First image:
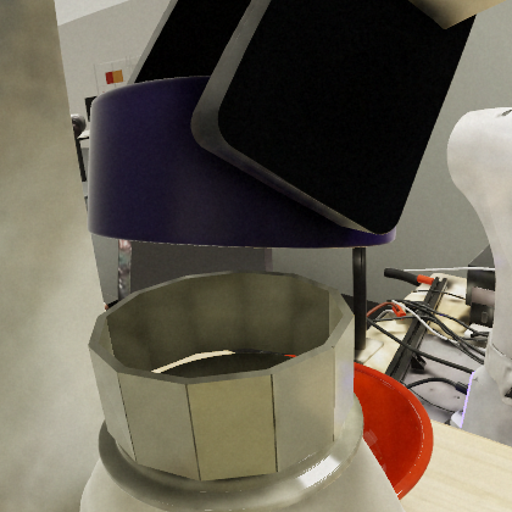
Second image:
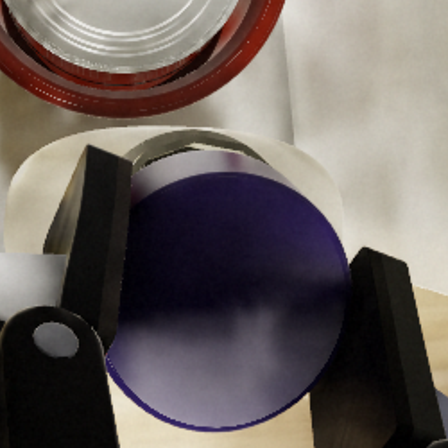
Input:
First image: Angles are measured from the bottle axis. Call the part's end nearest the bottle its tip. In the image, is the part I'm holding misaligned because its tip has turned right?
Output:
No

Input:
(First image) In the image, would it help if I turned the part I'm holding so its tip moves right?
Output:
Yes

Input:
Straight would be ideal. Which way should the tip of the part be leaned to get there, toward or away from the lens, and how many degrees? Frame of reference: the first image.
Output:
Away from the lens, 11°

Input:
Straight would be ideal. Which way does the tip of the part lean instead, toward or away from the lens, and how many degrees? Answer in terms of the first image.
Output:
Toward the lens, 11°

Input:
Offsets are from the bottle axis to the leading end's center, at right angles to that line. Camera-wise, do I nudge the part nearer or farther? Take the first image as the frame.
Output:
nearer

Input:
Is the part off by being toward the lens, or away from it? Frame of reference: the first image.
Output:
Away from the lens, 3 mm.

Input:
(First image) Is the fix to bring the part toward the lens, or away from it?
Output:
Toward the lens, 3 mm.

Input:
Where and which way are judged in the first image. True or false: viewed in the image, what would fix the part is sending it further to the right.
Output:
False

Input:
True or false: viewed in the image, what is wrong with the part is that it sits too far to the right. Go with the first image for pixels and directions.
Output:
True

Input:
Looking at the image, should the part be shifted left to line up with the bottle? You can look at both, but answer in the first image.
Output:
Yes
